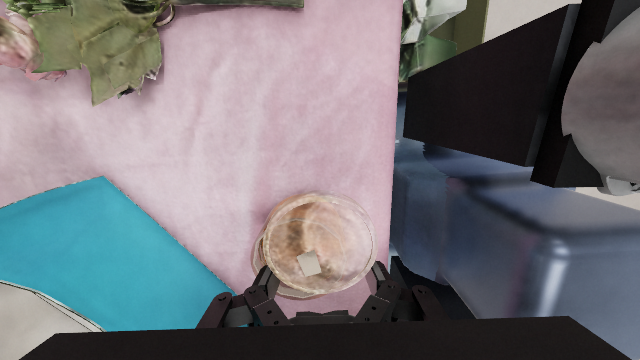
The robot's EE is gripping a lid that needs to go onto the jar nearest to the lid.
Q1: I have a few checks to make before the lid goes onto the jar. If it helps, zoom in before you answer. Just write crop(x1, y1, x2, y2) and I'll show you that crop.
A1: crop(200, 80, 460, 340)
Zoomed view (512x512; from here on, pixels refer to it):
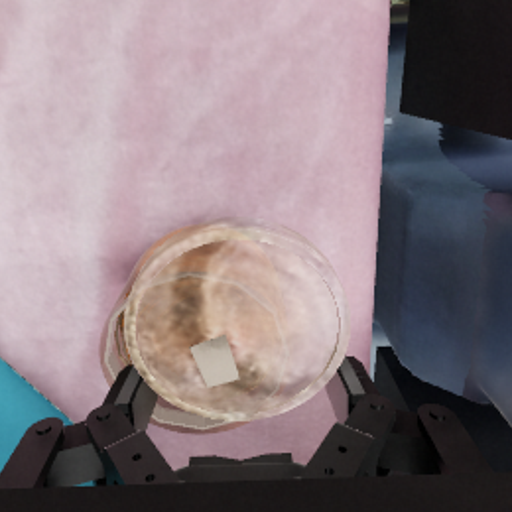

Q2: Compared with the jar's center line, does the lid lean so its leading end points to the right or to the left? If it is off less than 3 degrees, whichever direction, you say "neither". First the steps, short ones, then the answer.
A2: Leading end at [237, 317]
10 mm back along its center line: [237, 332]
If it were straight, that would be at [237, 331]
The difference has a component of 0.4 px to the right
At about 2.57 px/mm, that's 0.4 / 2.57 = 0.2 mm
Its tail end leans asin(0.2 / 10) = 1° that way, so its leading end points to the left
=> neither

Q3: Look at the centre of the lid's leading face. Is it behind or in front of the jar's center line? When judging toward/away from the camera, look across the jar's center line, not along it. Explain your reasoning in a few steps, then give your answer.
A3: Leading end at [237, 317], jar at [196, 356]
Gap along the axis ≈ 3.3 mm
Pushed straight on, it lands at [237, 312]
Its miss has a component of 47.1 px toward the viewer
Scale that way ≈ 2.0 px/mm
Offset = 47.1 / 2.0 = 23.6 mm
=> In front

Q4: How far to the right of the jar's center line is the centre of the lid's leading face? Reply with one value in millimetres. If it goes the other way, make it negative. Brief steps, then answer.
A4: Leading end at [237, 317], jar at [196, 356]
Gap along the axis ≈ 3.3 mm
Pushed straight on, it lands at [237, 312]
Its miss has a component of 37.3 px to the right
Scale that way ≈ 2.33 px/mm
Offset = 37.3 / 2.33 = 16.0 mm
=> +16.0

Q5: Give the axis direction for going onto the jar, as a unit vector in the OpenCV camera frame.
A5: [0.00, -0.29, 0.96]

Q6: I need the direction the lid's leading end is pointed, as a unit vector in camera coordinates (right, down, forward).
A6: [-0.01, -0.30, 0.95]

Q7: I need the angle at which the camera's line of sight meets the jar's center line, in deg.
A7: 39 degrees
